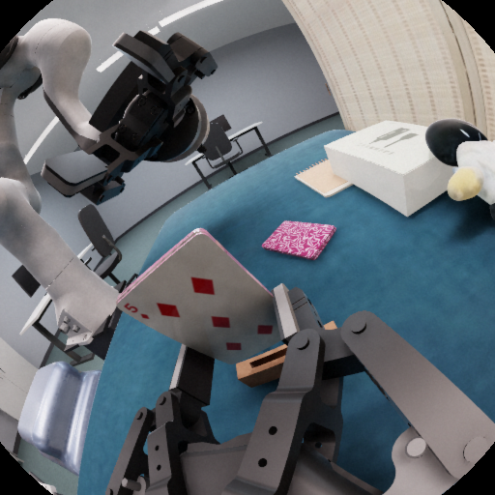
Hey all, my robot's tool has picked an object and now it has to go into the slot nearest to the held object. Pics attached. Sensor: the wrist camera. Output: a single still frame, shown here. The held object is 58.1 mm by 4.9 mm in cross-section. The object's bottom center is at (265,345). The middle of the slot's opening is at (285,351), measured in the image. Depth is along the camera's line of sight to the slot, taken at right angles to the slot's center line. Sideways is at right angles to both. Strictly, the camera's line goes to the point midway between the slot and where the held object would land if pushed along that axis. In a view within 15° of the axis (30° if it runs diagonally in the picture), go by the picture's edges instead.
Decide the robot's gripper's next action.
Swing the object's top 10° right, pivoting on its bottom. Shift the object 7.6 mm right and 2.1 mm farther from the camera. Then slide it straight in.
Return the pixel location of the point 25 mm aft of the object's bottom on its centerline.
(242,332)
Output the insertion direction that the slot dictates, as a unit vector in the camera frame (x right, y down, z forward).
[0.46, 0.73, 0.50]
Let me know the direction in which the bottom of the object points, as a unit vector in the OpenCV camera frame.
[0.57, 0.61, 0.55]
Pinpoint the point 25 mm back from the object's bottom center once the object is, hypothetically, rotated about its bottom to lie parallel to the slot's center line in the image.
(247,326)
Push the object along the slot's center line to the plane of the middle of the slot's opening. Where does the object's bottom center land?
(279,360)
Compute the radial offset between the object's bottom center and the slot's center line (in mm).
7.9
